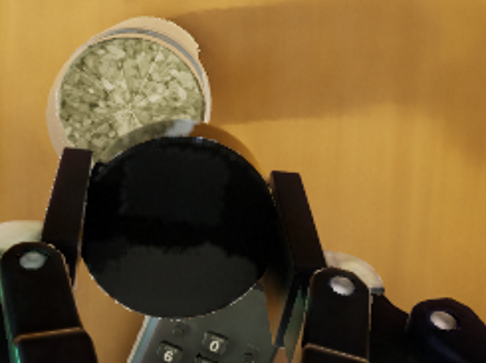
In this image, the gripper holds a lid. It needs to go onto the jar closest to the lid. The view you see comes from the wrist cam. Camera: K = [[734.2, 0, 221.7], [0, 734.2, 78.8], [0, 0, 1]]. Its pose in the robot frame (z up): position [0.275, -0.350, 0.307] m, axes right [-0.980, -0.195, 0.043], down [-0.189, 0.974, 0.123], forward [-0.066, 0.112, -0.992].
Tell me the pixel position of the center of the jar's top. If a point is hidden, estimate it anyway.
(130, 108)

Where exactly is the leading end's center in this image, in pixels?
(177, 208)

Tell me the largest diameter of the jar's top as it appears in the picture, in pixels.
142 px

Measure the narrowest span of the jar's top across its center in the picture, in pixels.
137 px

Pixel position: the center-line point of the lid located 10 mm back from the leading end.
(178, 227)

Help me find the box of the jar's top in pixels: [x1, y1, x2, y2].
[60, 39, 200, 176]

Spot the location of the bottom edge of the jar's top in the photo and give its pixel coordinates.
(131, 178)

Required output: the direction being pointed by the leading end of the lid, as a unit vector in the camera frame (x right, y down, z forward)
[-0.08, -0.26, 0.96]

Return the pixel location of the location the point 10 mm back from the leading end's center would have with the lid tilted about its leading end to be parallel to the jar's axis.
(176, 221)

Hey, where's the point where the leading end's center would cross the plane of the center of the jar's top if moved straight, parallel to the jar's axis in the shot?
(179, 186)

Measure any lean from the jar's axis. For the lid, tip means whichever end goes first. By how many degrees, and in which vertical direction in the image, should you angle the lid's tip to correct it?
8° down

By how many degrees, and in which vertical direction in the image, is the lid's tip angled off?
8° up

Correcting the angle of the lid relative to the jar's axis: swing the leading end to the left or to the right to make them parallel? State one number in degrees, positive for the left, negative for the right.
-2

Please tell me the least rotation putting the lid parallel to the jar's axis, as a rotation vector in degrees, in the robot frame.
[7, 3, 0]

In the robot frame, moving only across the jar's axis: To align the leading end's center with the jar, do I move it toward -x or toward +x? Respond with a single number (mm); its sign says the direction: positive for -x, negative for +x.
-16.3

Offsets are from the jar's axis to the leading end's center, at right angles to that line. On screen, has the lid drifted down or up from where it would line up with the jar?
Down

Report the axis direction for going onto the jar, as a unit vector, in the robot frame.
[0.00, 0.00, -1.00]
